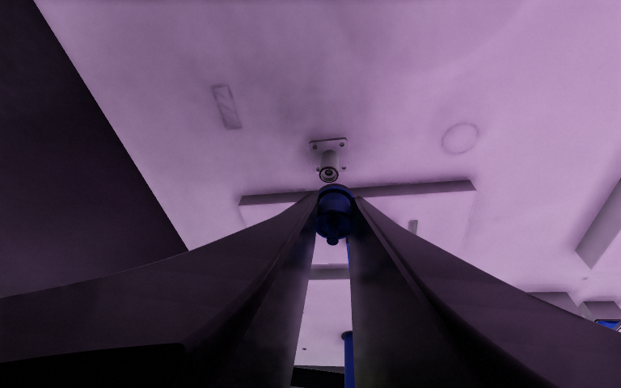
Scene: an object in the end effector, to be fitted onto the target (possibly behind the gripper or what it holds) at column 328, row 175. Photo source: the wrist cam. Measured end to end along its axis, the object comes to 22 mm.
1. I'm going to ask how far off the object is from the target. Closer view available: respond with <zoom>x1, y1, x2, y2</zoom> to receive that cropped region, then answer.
<zoom>270, 130, 420, 280</zoom>
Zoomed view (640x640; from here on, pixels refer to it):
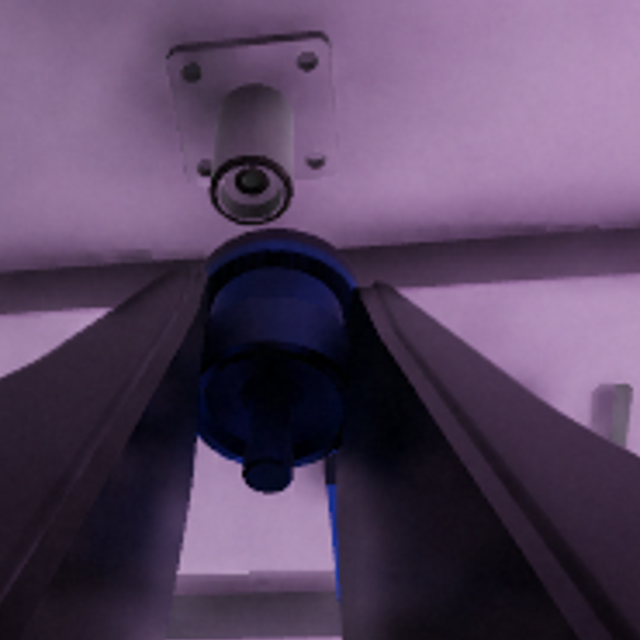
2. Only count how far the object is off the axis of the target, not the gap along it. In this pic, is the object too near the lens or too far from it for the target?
Too near
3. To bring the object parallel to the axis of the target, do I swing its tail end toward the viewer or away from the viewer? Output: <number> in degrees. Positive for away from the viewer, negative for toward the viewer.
+1.6
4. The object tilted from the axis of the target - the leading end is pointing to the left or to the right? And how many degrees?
1.2° right
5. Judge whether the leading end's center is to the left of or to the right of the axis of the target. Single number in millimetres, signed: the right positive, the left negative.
+2.8
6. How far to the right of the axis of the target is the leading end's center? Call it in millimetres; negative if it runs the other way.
+2.8
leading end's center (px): (277, 293)
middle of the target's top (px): (250, 193)
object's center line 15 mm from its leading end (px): (271, 411)
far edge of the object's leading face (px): (274, 357)
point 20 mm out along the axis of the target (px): (243, 323)
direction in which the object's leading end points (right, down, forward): [0.10, -0.59, 0.80]
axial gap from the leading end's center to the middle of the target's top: 17.7 mm
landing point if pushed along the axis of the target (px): (279, 180)
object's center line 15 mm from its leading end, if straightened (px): (275, 415)
